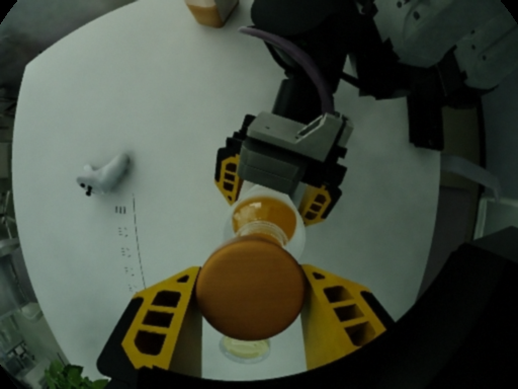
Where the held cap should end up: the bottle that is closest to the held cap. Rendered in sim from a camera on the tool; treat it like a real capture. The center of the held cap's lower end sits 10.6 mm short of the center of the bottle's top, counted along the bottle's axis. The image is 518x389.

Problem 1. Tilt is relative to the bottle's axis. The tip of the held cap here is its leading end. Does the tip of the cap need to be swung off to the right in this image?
Yes.

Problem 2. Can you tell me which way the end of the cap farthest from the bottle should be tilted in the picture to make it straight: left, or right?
Left

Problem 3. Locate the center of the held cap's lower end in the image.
[248, 279]

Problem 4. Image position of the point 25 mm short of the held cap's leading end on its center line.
[252, 294]

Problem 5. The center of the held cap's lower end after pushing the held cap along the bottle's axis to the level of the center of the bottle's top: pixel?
[250, 270]

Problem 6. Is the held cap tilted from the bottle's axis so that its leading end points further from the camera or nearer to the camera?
Further

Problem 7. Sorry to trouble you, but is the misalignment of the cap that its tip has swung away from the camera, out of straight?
Yes

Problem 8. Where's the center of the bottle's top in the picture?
[258, 257]

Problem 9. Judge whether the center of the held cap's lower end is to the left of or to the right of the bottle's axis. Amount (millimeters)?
Left, 3.2 mm

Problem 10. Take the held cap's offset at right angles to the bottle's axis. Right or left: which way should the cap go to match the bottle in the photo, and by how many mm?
Right, 3.2 mm

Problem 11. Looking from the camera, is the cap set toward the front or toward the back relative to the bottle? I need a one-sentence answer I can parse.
It is set toward the back.
